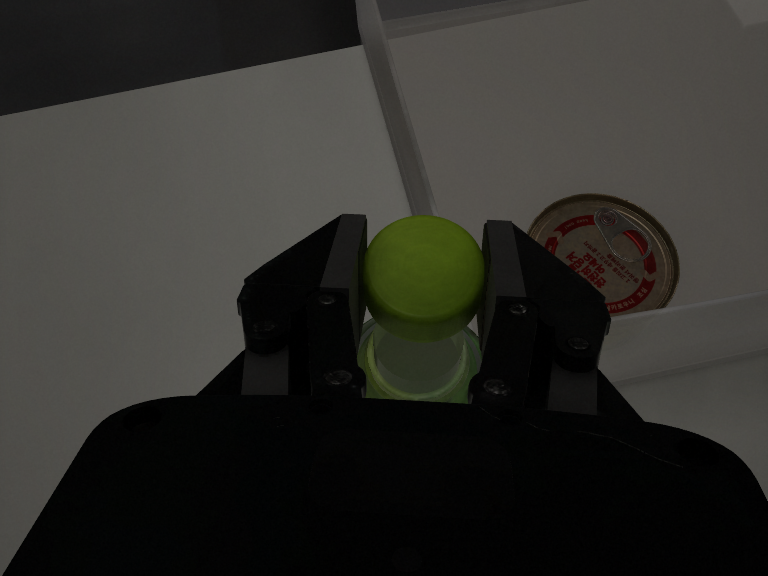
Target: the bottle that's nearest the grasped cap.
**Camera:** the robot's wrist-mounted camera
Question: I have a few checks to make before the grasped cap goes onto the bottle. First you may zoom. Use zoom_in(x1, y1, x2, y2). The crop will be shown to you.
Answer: zoom_in(330, 220, 540, 430)
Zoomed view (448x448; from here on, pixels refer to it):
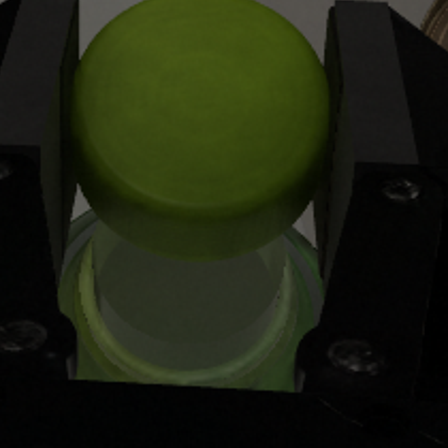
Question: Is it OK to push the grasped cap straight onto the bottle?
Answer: Not yet. Shift the grasped cap 4 mm toward the viewer. Then slide it straight on.
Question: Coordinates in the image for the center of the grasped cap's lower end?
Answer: (197, 144)
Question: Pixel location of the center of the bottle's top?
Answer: (188, 252)
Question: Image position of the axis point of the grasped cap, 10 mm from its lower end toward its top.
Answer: (199, 105)
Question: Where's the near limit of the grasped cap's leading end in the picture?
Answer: (188, 262)
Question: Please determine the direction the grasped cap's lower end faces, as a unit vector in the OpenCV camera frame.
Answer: [0.03, 0.43, 0.90]
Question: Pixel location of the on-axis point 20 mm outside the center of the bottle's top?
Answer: (193, 188)
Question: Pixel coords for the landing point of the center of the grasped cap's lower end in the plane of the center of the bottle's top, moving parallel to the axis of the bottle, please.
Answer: (191, 227)
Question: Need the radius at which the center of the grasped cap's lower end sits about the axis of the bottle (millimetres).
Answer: 4
